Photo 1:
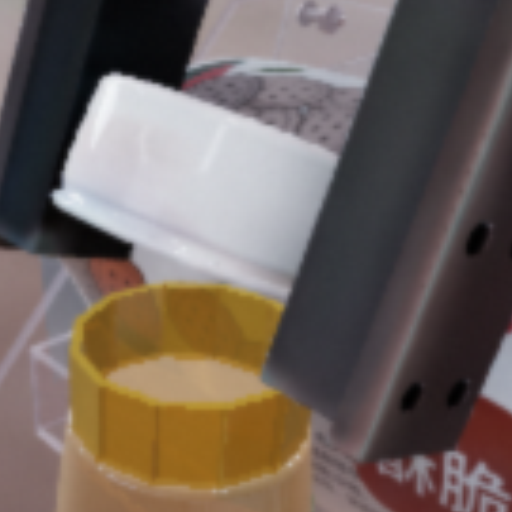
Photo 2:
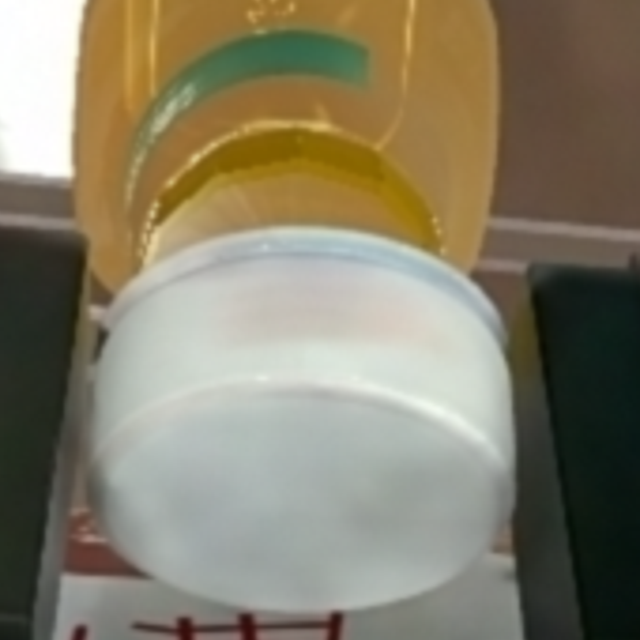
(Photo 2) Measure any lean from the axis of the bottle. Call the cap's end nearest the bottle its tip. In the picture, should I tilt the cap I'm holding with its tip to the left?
Yes
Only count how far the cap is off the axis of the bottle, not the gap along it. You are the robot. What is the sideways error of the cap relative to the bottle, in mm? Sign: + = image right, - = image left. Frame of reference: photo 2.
+1 mm
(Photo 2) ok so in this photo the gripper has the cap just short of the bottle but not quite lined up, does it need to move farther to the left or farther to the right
farther to the left
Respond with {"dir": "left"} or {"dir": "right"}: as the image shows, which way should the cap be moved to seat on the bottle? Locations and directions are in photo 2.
{"dir": "left"}
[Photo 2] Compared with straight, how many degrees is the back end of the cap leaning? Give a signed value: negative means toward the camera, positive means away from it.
+30°
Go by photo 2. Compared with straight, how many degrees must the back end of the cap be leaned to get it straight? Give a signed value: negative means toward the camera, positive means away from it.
-30°
